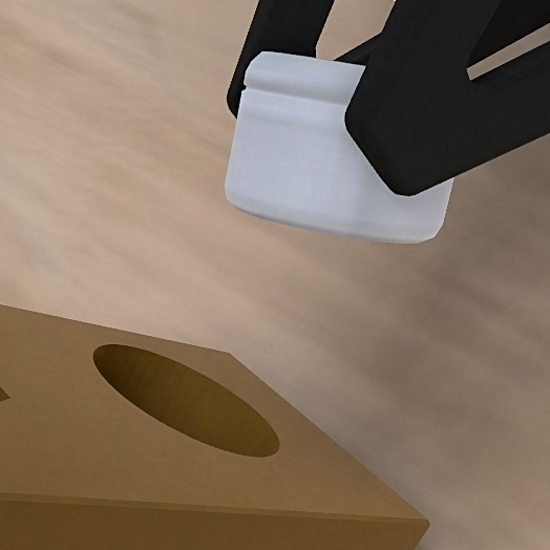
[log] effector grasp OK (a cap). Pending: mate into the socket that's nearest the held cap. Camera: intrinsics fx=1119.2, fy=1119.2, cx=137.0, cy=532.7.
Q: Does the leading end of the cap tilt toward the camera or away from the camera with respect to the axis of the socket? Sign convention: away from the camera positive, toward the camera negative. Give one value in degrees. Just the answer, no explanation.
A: -1

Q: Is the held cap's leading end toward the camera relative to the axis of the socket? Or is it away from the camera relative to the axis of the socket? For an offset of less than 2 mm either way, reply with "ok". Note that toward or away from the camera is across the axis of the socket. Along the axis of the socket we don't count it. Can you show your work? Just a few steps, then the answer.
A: Leading end at x=328, y=223, socket at x=187, y=398
Gap along the axis ≈ 36.0 mm
Pushed straight in, it lands at x=217, y=425
Its miss has a component of 9.6 px toward the camera
Scale that way ≈ 1.81 px/mm
Offset = 9.6 / 1.81 = 5.3 mm
=> Toward

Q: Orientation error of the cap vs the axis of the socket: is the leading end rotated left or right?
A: Right

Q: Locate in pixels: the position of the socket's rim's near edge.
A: x=170, y=427

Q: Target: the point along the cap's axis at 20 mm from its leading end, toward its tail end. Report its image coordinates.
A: x=359, y=80

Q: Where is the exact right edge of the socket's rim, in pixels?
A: x=279, y=448

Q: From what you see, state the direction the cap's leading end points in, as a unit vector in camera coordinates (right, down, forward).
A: [-0.16, 0.91, 0.38]

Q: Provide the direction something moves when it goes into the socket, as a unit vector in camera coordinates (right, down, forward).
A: [-0.43, 0.80, 0.41]

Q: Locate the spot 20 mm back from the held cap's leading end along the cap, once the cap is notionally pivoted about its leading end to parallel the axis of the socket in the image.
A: x=399, y=94
